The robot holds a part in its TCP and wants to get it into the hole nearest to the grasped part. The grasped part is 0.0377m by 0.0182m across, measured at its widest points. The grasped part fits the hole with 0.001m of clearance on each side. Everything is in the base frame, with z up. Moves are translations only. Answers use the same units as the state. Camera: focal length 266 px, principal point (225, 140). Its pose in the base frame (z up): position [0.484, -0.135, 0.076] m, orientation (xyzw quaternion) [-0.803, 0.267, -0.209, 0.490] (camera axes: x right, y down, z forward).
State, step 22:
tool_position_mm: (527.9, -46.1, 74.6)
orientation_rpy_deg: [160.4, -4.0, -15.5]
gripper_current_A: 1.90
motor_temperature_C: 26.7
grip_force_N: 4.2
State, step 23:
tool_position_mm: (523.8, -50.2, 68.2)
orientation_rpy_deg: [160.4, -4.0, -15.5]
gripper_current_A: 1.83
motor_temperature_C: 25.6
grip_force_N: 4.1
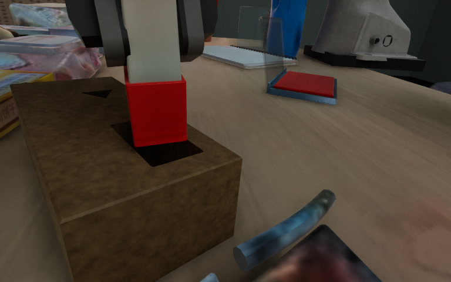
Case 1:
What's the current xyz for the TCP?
(523.8, -50.2, 68.2)
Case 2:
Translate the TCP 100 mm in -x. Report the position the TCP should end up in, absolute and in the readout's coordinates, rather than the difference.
(423.8, -50.2, 68.2)
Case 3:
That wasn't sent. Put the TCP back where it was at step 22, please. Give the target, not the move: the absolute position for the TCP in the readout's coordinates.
(527.9, -46.1, 74.6)
